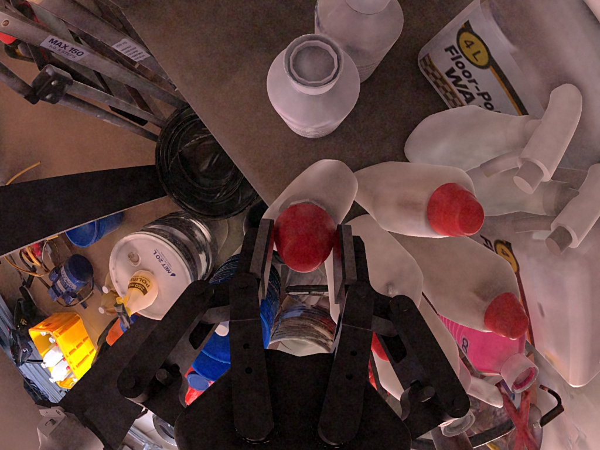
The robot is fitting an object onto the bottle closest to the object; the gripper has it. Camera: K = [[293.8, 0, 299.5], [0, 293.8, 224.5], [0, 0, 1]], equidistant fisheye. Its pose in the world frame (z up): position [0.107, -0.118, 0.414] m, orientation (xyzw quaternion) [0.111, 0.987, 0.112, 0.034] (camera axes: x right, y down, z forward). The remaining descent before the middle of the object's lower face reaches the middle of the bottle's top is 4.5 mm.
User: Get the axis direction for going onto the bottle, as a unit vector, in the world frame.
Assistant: [0.00, 0.00, -1.00]

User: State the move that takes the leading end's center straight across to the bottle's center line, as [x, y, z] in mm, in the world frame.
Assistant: [-0.8, -3.7, 0.0]

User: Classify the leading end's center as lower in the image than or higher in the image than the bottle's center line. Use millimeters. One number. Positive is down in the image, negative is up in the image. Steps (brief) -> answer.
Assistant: Leading end at (304, 233), bottle at (304, 225)
Gap along the axis ≈ 4.5 mm
Pushed straight on, it lands at (304, 231)
Its miss has a component of 6.4 px down in the image
Scale that way ≈ 1.71 px/mm
Offset = 6.4 / 1.71 = 3.7 mm
Answer: 3.7

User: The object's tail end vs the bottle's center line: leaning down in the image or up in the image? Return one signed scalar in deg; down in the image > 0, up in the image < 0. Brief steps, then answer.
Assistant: Leading end at (304, 233)
20 mm back along its center line: (303, 247)
If it were straight, that would be at (303, 244)
The difference has a component of 3.4 px down in the image
At about 1.95 px/mm, that's 3.4 / 1.95 = 1.7 mm
Its tail end leans asin(1.7 / 20) = 5° that way, so its leading end points up in the image
Answer: 5

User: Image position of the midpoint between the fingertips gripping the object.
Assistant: (304, 241)

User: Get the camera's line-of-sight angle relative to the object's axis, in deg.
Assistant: 20°

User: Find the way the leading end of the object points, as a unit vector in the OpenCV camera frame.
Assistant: [0.03, -0.31, 0.95]

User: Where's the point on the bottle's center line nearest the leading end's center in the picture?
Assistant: (304, 227)

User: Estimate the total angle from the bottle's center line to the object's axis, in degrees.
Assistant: 5°
